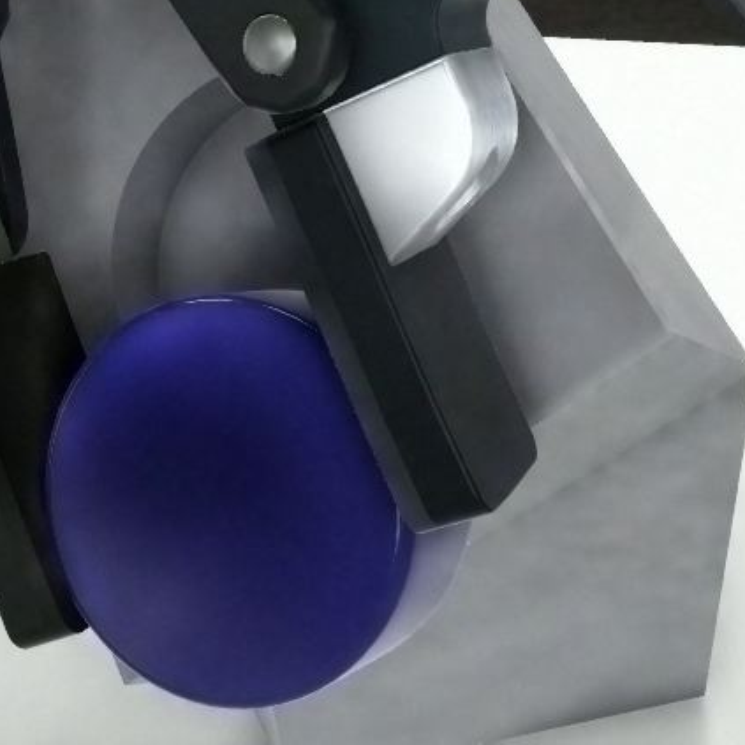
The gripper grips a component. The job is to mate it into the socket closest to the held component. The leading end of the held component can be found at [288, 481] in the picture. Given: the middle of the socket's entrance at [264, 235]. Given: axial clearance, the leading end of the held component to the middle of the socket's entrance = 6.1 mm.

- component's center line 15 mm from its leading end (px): [219, 506]
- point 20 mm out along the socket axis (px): [165, 200]
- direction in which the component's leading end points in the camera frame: [0.46, -0.02, 0.89]
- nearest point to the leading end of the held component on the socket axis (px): [236, 225]
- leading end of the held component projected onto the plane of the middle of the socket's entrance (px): [316, 484]
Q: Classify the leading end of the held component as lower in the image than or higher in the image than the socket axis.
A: lower
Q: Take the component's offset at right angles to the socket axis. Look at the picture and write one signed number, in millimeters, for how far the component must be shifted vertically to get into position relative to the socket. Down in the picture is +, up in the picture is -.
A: -25.4 mm
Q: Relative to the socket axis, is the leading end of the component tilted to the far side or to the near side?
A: far side
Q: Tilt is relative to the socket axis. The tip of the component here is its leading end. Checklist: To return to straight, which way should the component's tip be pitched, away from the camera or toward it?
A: The tip should be pitched 6° toward the camera.
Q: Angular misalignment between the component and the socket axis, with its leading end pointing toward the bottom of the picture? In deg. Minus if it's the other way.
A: -10
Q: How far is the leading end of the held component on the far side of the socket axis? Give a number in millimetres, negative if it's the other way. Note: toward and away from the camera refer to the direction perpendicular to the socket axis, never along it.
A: -13.6
